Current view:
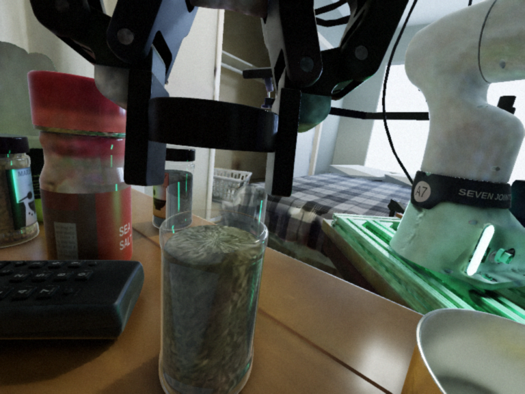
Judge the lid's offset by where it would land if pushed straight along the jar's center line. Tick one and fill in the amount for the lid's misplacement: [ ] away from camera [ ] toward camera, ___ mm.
Toward camera, 4.1 mm

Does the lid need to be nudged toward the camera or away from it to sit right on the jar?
Away from it

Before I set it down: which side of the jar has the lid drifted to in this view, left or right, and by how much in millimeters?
Left, 2.4 millimeters
